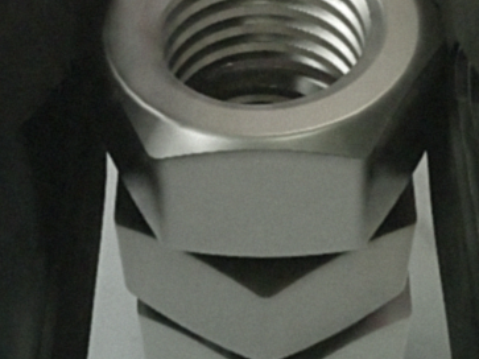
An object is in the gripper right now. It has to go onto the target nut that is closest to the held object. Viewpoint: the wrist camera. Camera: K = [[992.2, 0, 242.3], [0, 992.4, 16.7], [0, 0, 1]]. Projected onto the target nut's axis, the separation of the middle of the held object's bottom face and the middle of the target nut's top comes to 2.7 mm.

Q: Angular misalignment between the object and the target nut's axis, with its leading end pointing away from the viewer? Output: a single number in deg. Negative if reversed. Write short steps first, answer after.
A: Leading end at (266, 132)
10 mm back along its center line: (262, 39)
If it were straight, that would be at (265, 39)
The difference has a component of 0.1 px away from the viewer
At about 9.66 px/mm, that's 0.1 / 9.66 = 0.0 mm
Its rear end leans asin(0.0 / 10) = 0° that way
Answer: 0
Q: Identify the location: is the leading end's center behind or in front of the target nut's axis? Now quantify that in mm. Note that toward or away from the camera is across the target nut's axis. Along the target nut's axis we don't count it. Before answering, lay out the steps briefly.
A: Leading end at (266, 132), target nut at (262, 140)
Gap along the axis ≈ 2.7 mm
Pushed straight on, it lands at (266, 155)
Its miss has a component of 15.2 px toward the viewer
Scale that way ≈ 9.57 px/mm
Offset = 15.2 / 9.57 = 1.6 mm
Answer: in front, 1.6 mm
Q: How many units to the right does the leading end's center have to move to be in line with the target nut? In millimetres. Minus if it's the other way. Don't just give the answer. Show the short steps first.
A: Leading end at (266, 132), target nut at (262, 140)
Gap along the axis ≈ 2.7 mm
Pushed straight on, it lands at (266, 155)
Its miss has a component of 3.9 px to the right
Scale that way ≈ 12.47 px/mm
Offset = 3.9 / 12.47 = 0.3 mm
Answer: -0.3
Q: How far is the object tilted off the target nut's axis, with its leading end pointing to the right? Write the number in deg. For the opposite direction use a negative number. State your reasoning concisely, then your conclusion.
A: Leading end at (266, 132)
10 mm back along its center line: (262, 39)
If it were straight, that would be at (265, 39)
The difference has a component of 2.9 px to the left
At about 14.08 px/mm, that's 2.9 / 14.08 = 0.2 mm
Its rear end leans asin(0.2 / 10) = 1° that way, so its leading end points to the right
Answer: 1
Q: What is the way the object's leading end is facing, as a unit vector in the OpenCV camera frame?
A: [0.04, 0.74, 0.67]
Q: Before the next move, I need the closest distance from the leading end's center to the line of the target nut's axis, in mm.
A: 1.6 mm
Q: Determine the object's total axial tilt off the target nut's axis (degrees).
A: 1 degree
